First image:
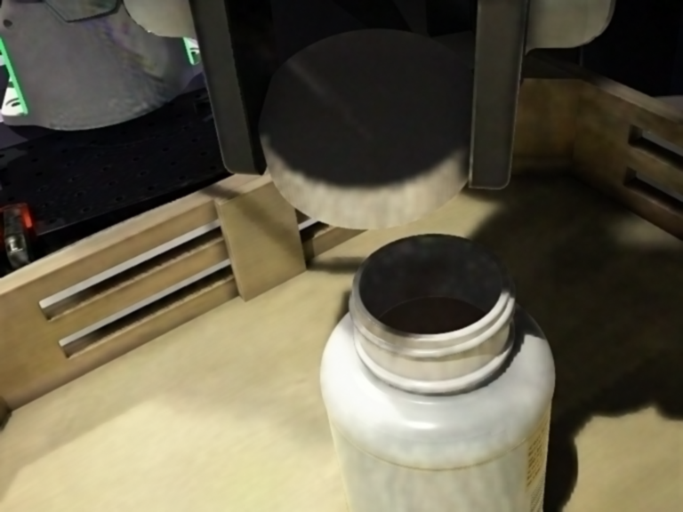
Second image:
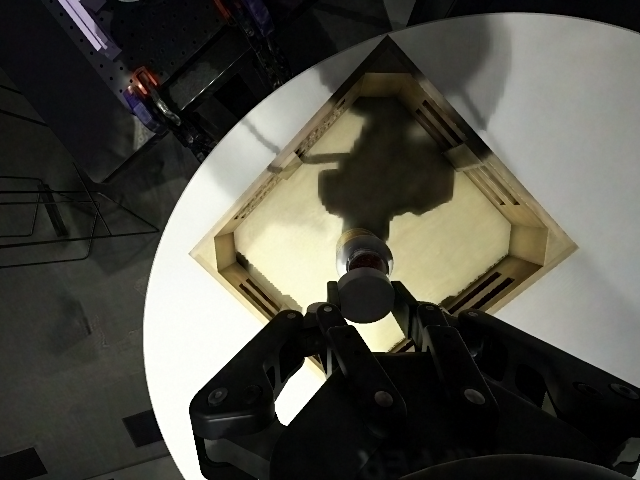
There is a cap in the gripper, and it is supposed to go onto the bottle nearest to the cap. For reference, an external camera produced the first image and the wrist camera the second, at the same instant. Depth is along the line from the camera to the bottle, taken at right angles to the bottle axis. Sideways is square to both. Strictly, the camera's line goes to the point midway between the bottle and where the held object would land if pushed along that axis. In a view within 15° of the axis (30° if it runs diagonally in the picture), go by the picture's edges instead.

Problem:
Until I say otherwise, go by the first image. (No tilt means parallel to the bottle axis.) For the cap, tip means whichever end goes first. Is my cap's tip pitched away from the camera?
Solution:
Yes.
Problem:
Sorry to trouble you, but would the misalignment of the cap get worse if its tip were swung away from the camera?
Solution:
Yes
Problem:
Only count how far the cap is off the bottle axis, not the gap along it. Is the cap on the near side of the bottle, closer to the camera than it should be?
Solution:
Yes
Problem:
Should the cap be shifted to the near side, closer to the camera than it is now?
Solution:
No
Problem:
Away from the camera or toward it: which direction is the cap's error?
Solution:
Toward the camera.
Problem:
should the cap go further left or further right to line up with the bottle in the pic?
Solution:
further right
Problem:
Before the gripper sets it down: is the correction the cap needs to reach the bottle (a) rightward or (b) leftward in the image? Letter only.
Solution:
a
